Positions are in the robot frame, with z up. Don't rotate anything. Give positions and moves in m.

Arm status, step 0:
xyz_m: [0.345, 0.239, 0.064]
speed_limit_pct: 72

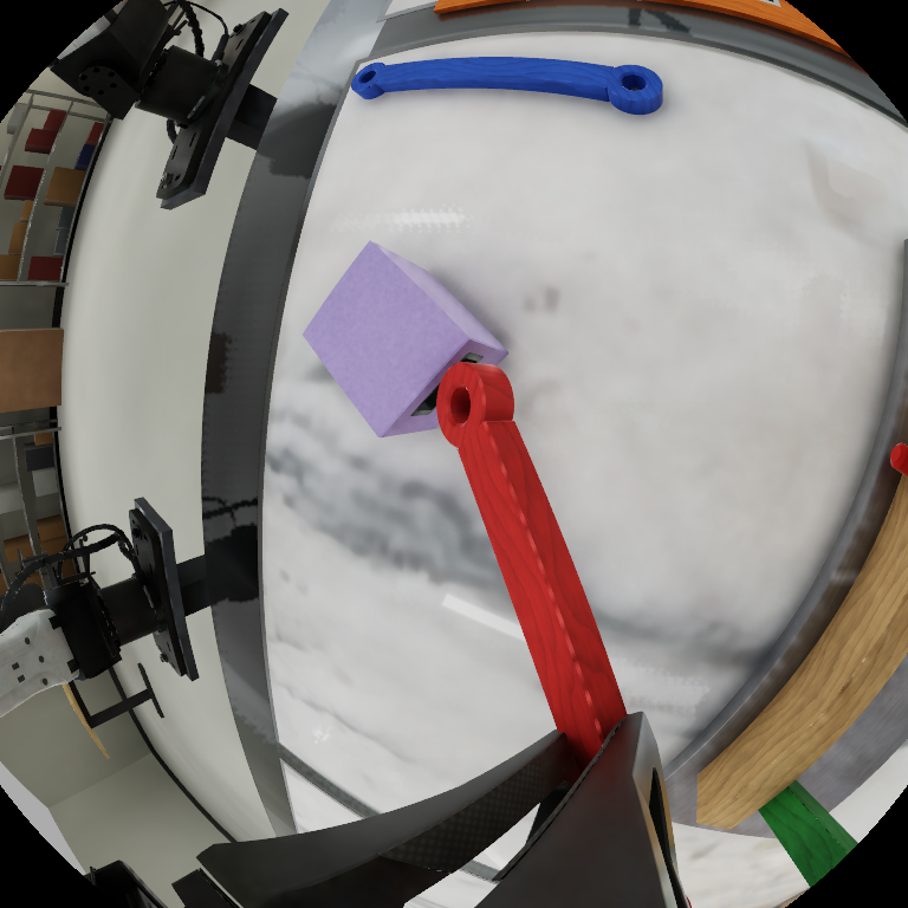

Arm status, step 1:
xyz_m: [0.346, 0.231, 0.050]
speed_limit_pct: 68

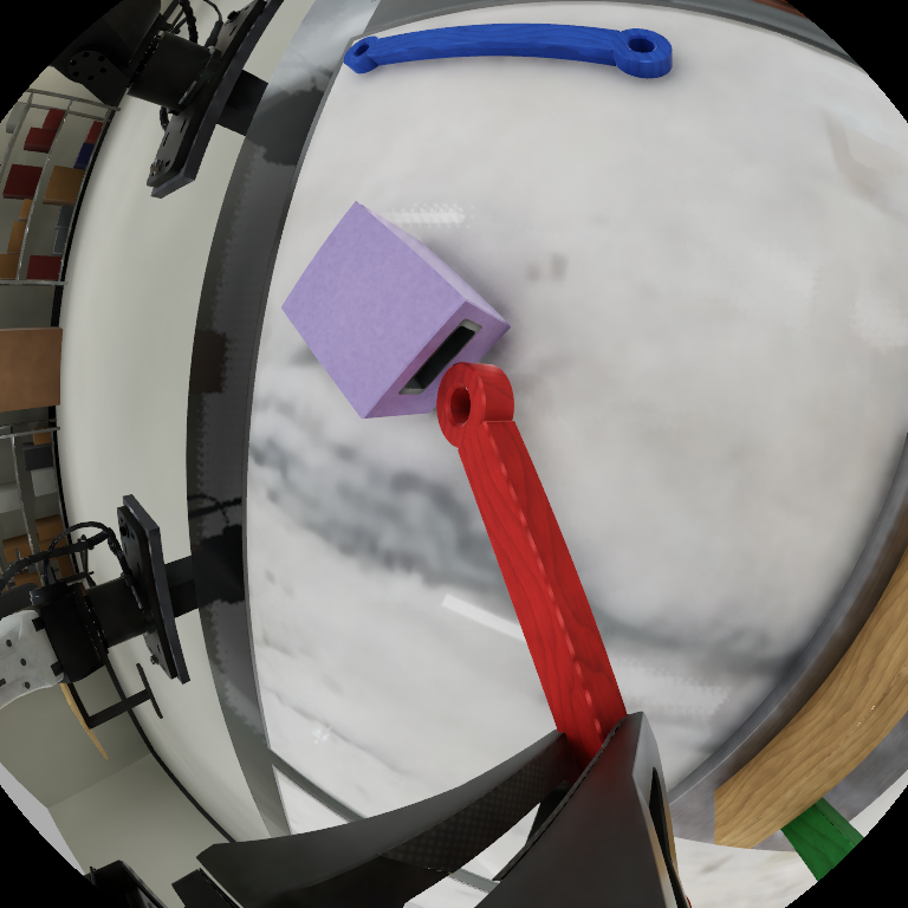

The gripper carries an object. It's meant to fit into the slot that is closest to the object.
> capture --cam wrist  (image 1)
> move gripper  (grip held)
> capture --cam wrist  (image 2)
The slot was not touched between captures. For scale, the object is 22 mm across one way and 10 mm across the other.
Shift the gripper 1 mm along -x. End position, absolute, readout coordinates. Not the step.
[0.345, 0.231, 0.050]
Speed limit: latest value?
68%
